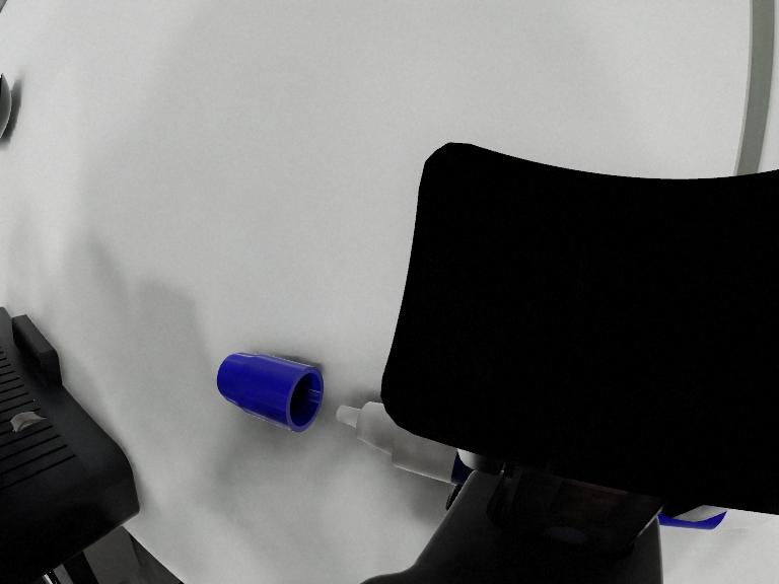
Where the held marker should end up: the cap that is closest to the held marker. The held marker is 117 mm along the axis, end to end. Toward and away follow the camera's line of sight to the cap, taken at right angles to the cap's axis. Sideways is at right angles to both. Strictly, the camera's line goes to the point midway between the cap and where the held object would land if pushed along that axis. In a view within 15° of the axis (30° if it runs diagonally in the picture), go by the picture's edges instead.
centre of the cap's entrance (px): (306, 399)

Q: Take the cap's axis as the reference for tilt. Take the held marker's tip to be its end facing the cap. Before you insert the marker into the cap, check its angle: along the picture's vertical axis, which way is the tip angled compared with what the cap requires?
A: Up
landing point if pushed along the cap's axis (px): (308, 402)
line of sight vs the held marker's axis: 66°
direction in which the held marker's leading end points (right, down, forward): [-0.91, -0.17, 0.37]

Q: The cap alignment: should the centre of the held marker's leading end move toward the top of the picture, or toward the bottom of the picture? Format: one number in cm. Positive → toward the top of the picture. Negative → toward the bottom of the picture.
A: 0.1
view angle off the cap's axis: 61°
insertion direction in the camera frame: [-0.92, -0.14, 0.36]
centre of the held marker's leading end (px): (340, 412)
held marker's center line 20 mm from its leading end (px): (412, 435)
